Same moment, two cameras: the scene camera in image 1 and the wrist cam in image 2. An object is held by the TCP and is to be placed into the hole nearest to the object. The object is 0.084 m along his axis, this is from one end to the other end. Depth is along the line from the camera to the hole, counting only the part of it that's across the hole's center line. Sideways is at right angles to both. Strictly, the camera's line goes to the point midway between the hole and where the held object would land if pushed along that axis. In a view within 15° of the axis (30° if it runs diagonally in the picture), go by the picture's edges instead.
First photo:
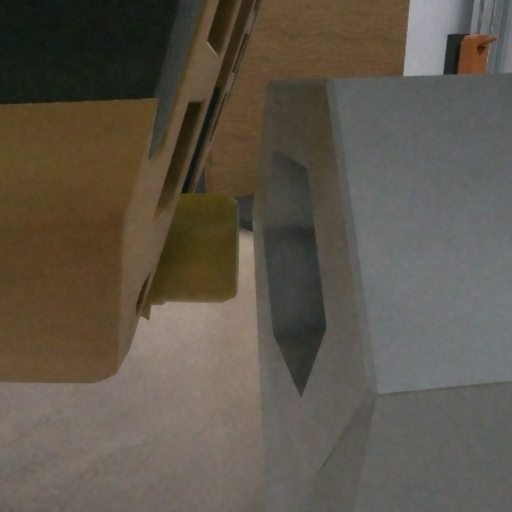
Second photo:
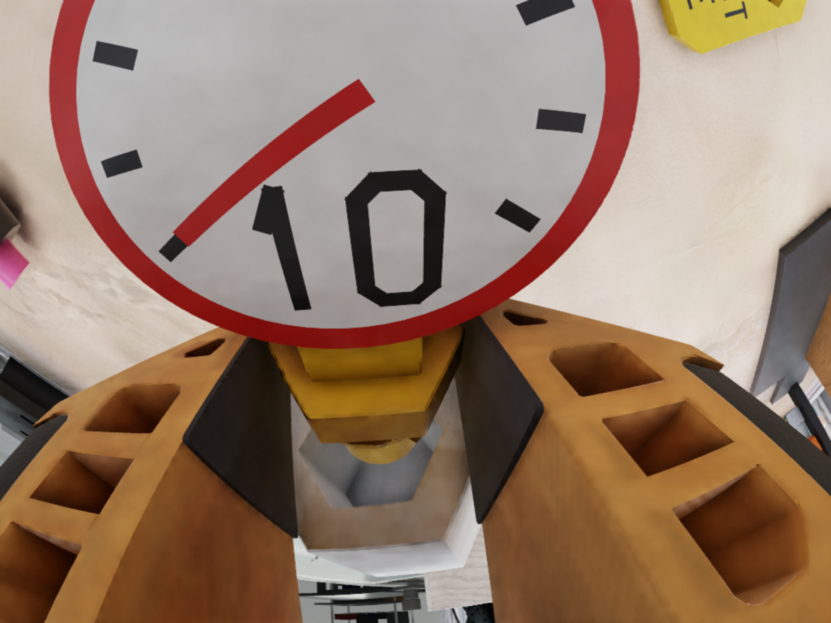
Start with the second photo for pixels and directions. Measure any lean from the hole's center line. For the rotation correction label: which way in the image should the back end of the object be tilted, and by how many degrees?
Left, 8°
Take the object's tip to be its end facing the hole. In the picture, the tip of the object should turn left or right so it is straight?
right
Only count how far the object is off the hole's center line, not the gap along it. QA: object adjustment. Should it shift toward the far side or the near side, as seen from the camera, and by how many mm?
Far side, 3.2 mm
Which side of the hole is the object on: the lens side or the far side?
the lens side
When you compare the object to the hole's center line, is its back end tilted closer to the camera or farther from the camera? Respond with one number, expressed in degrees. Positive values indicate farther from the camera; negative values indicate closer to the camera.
-6
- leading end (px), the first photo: (238, 248)
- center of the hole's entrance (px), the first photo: (286, 267)
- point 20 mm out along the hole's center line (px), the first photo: (132, 278)
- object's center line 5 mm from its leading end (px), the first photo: (201, 248)
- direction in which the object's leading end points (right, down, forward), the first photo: [1.00, 0.02, -0.06]
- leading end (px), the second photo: (380, 432)
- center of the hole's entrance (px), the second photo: (367, 441)
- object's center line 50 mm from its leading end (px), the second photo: (345, 195)
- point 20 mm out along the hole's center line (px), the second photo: (334, 391)
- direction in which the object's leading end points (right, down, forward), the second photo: [0.00, 0.70, 0.71]
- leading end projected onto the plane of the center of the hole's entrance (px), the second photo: (387, 445)
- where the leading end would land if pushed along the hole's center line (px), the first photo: (279, 246)
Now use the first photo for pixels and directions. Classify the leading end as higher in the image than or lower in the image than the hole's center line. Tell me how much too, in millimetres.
higher, 2.9 mm
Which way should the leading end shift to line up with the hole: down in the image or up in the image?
down
